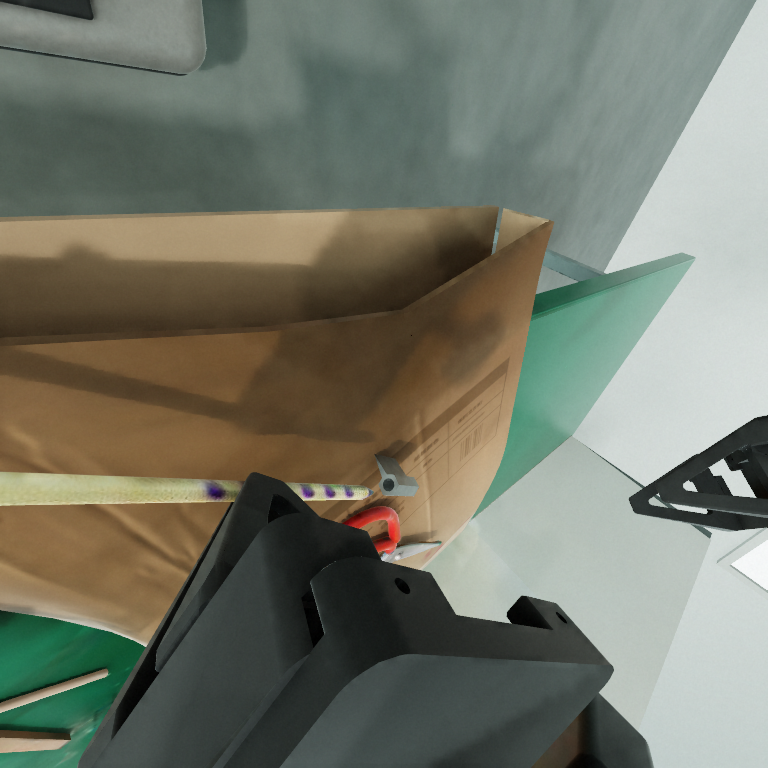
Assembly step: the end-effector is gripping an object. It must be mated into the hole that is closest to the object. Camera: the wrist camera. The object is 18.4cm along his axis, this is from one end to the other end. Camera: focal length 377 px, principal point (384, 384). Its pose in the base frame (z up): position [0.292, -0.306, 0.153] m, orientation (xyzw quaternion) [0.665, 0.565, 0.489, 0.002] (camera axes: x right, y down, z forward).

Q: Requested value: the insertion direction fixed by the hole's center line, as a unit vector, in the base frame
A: [0.70, 0.71, 0.00]
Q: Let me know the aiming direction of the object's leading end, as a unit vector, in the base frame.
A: [0.66, 0.75, 0.03]
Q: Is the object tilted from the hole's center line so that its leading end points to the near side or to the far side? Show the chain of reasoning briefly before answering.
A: If it were straight, the object would be seen about 29° from end-on
It's seen about 32° from end-on
Its back end leans 32 - 29 = 3° to the far side, so its leading end points to the near side
Final answer: near side
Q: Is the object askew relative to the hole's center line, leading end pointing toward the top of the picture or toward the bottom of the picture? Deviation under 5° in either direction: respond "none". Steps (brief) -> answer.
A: Leading end at (372, 492)
50 mm back along its center line: (312, 491)
If it were straight, that would be at (318, 490)
The difference has a component of 2.2 px toward the bottom of the picture
At about 2.36 px/mm, that's 2.2 / 2.36 = 0.9 mm
Its back end leans asin(0.9 / 50) = 1° that way, so its leading end points toward the top of the picture
Final answer: none
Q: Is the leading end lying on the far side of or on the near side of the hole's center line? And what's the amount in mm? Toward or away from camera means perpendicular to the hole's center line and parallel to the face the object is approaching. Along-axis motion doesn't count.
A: 4.7 mm to the near side
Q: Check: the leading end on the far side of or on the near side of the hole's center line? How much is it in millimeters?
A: 4.7 mm to the near side
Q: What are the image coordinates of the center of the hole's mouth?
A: (388, 484)
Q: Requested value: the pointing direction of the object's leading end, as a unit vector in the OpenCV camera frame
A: [0.51, 0.24, 0.83]
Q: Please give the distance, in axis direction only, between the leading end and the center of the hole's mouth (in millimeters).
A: 28.3
